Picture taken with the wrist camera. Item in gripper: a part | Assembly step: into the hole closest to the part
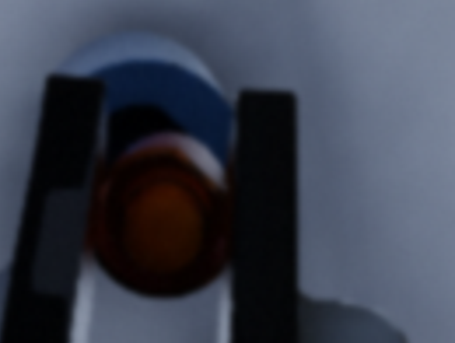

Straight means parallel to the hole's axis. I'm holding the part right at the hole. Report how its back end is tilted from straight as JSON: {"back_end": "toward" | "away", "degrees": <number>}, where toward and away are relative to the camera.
{"back_end": "toward", "degrees": 6}
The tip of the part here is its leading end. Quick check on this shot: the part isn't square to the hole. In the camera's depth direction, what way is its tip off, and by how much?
Away from the camera, 6°
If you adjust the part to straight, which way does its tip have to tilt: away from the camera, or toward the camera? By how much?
Toward the camera, 6 degrees
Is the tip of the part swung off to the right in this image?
Yes.
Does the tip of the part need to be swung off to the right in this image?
No.
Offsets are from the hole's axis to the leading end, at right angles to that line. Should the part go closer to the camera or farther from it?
Farther
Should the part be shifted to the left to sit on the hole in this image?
Yes
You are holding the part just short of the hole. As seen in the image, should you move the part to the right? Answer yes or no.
No
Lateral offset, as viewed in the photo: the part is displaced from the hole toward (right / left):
Right
